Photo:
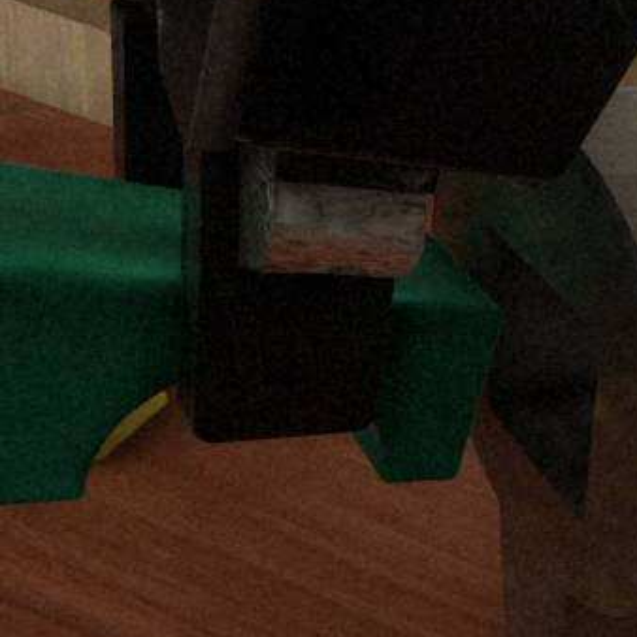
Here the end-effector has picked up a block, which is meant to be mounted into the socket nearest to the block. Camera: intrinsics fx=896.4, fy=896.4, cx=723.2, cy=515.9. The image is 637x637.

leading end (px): (441, 353)
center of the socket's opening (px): (536, 377)
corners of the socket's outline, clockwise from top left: (487, 222), (600, 338), (583, 526), (488, 406)
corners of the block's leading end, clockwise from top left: (425, 224), (508, 312), (458, 483), (387, 386)
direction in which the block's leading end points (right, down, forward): [0.71, -0.08, 0.70]
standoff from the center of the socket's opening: 6.4 mm
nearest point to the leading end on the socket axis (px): (495, 387)
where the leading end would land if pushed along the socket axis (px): (479, 344)
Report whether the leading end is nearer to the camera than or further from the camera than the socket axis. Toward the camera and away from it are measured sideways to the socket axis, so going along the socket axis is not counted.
further
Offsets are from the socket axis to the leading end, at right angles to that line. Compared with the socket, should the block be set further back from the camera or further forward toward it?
Further forward
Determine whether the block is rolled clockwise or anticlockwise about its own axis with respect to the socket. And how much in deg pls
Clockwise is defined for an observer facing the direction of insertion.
1.3 degrees anticlockwise
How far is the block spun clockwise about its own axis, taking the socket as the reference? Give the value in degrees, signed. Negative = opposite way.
-1.3
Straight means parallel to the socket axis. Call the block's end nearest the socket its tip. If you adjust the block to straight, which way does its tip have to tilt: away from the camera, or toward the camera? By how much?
Toward the camera, 10.1 degrees
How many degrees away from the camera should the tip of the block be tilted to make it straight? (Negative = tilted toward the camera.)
-10.1°
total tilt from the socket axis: 16.7 degrees
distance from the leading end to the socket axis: 19.8 mm
